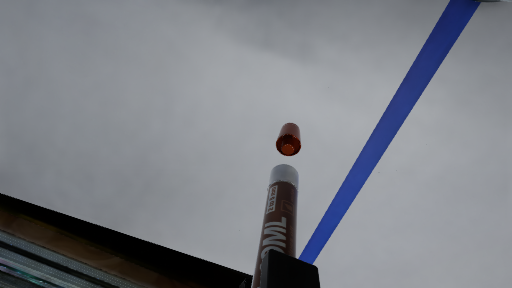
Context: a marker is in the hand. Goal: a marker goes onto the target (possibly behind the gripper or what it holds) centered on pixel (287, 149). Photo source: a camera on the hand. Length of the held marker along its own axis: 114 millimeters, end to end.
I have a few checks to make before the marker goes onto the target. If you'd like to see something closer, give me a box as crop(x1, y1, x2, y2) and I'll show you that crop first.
crop(230, 130, 340, 240)
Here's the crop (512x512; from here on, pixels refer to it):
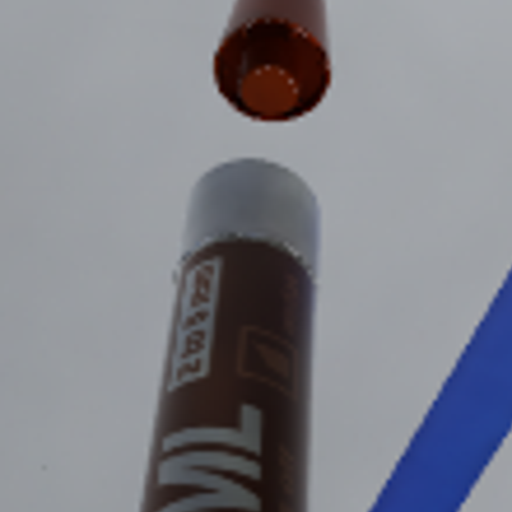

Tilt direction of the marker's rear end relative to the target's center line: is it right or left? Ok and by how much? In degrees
1 deg right

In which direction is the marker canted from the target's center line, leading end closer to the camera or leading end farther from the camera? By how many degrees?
1 deg farther
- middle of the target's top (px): (269, 91)
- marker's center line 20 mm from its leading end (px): (242, 310)
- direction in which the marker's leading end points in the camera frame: [0.14, -0.49, 0.86]
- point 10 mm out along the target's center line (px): (264, 127)
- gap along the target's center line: 31.2 mm
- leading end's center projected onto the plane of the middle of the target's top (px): (269, 91)
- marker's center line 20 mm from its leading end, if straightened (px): (238, 313)
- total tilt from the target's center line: 2 deg
